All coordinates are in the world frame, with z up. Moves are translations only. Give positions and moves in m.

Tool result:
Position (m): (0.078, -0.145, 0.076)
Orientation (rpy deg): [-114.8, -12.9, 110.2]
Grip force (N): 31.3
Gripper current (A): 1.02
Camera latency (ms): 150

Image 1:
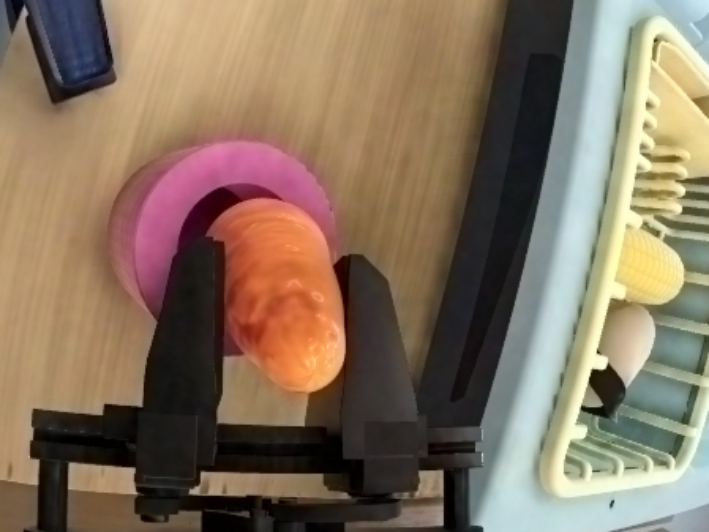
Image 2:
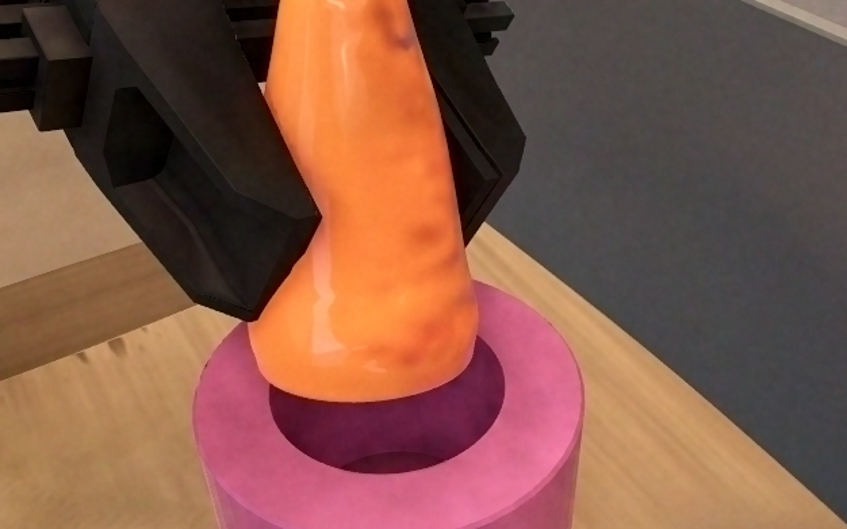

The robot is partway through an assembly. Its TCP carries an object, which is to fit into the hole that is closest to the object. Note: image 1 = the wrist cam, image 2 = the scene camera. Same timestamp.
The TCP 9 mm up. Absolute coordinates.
(0.078, -0.145, 0.085)
